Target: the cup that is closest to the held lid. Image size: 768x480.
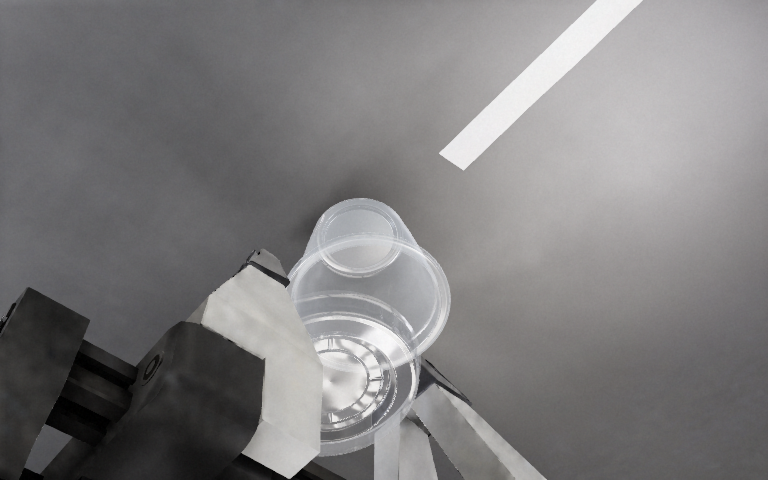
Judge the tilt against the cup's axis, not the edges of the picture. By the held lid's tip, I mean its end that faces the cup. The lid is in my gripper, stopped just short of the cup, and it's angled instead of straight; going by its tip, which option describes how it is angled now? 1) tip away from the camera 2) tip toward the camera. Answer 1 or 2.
1
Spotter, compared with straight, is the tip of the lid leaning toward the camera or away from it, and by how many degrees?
Away from the camera, 4°
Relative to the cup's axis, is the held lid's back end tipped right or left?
Right
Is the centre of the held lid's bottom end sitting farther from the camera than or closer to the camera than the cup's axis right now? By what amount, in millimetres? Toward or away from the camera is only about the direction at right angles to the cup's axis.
11.1 mm farther
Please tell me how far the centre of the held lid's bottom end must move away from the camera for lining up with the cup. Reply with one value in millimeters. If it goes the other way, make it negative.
-11.1
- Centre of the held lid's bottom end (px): (328, 370)
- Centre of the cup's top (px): (366, 309)
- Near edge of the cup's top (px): (363, 234)
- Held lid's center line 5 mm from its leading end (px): (330, 383)
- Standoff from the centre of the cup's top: 9.8 mm
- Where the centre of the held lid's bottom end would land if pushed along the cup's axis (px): (328, 346)
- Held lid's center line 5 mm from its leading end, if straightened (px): (328, 384)
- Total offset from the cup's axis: 15.2 mm
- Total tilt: 6 degrees
